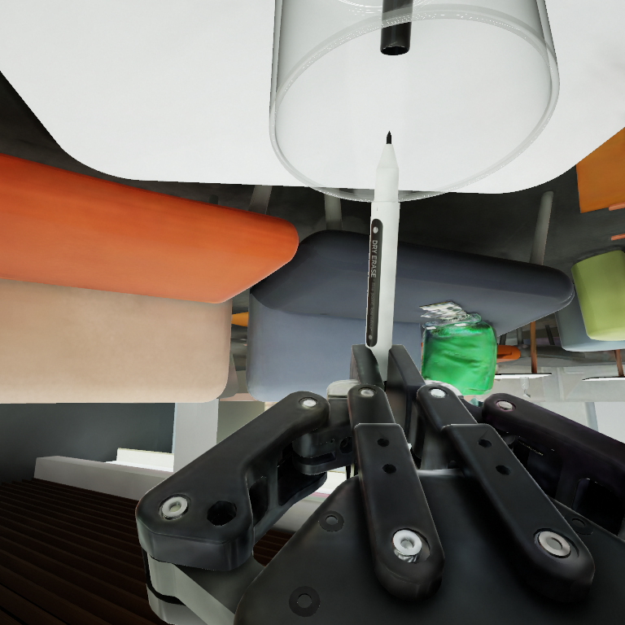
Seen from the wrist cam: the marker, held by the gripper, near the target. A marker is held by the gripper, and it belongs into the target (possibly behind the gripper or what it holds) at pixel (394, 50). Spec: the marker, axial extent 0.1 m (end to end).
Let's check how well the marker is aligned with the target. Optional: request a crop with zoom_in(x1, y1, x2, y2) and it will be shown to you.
zoom_in(260, 0, 490, 230)
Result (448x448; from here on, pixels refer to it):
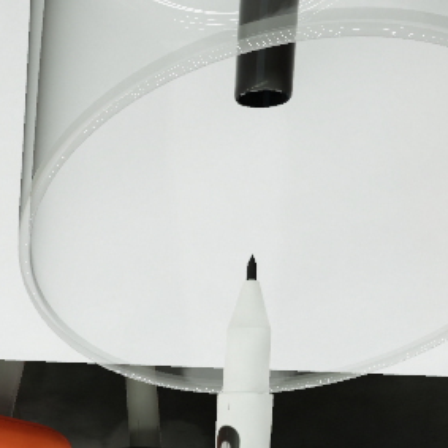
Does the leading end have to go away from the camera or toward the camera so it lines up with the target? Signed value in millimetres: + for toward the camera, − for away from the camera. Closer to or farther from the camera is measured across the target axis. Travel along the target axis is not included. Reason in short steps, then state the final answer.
Leading end at (252, 253), target at (262, 98)
Gap along the axis ≈ 25.4 mm
Pushed straight in, it lands at (261, 99)
Its miss has a component of 0.6 px away from the camera
Scale that way ≈ 1.89 px/mm
Offset = 0.6 / 1.89 = 0.3 mm
Answer: 0.3
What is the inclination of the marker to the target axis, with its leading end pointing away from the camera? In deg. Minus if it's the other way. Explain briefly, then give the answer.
If it were straight, the marker would be seen about 82° from end-on
It's seen about 77° from end-on
Its rear end leans 82 - 77 = 5° toward the camera, so its leading end points away from the camera
Answer: 5
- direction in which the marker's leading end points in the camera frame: [0.02, -0.98, -0.20]
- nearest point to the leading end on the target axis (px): (254, 252)
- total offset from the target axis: 0.4 mm
